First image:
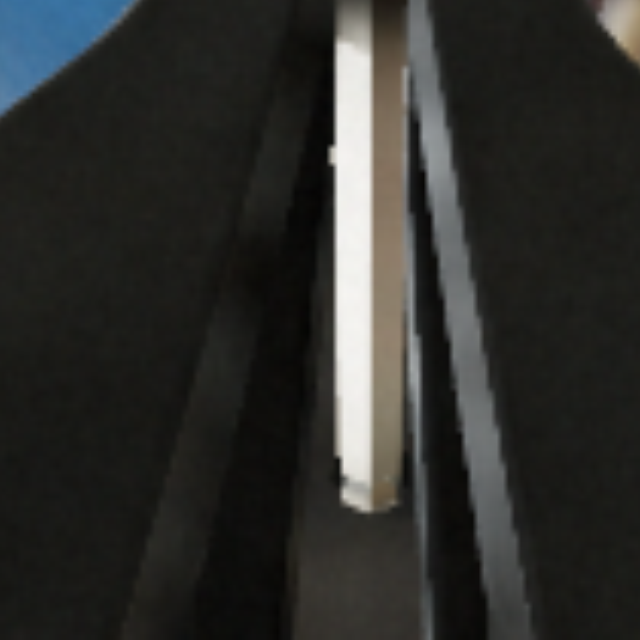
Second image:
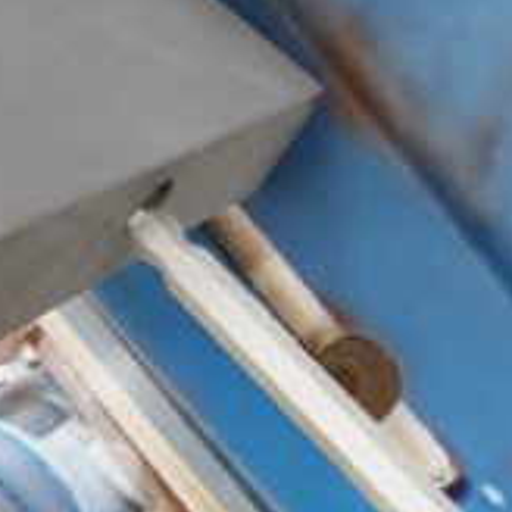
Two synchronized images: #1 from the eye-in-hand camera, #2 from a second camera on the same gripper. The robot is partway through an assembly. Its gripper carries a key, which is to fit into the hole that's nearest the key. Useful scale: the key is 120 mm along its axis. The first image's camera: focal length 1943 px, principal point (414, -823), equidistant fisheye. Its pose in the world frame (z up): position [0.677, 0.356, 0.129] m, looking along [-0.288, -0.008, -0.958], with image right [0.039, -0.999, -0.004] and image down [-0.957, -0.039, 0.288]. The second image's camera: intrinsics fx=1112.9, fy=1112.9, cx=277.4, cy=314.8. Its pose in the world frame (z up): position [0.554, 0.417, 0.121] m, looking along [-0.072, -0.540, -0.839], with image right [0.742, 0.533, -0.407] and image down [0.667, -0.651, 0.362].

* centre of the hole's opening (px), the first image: (370, 468)
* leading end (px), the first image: (371, 495)
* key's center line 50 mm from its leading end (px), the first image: (371, 184)
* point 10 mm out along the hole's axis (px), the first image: (371, 404)
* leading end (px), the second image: (138, 218)
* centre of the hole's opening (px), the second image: (151, 204)
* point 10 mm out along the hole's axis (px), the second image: (222, 266)
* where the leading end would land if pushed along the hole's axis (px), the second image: (134, 214)
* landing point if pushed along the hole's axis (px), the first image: (371, 498)
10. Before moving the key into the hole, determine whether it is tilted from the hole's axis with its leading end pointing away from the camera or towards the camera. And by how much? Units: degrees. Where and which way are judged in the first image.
away, 9°
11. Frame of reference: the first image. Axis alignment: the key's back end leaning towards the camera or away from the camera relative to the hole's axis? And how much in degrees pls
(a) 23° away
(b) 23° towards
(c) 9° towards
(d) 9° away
c
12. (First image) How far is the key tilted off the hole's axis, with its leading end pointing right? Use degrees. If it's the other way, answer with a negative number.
0
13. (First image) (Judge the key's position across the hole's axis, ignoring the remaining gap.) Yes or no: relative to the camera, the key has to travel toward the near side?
No
